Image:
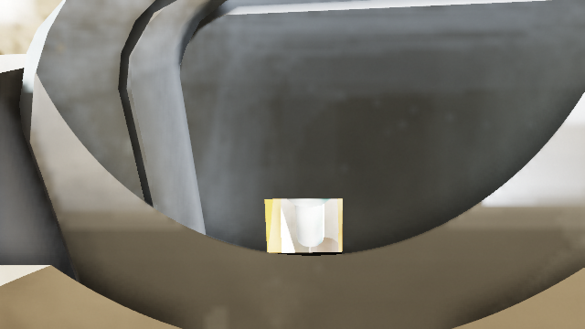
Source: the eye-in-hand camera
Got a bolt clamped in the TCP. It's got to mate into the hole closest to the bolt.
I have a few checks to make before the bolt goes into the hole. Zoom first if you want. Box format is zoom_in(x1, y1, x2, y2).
zoom_in(260, 170, 360, 270)
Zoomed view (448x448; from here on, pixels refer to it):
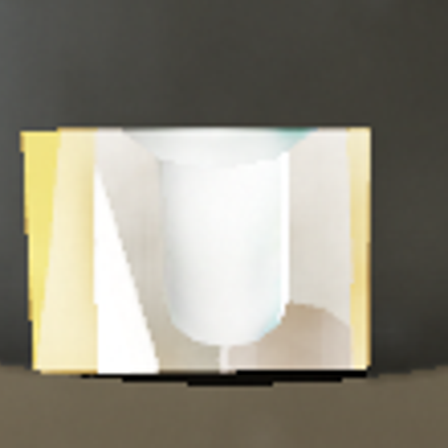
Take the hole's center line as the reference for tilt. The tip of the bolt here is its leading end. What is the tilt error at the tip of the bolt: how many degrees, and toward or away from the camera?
2° toward the camera
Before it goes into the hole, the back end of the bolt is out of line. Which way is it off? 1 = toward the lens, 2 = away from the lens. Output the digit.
2
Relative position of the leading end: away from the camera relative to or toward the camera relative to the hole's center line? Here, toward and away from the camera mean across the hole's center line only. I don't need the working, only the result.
Away
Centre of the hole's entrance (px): (290, 357)
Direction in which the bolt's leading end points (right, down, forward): [0.05, 0.81, 0.59]
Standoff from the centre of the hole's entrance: 2 mm
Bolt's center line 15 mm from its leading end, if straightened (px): (218, 180)
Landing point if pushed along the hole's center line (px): (226, 315)
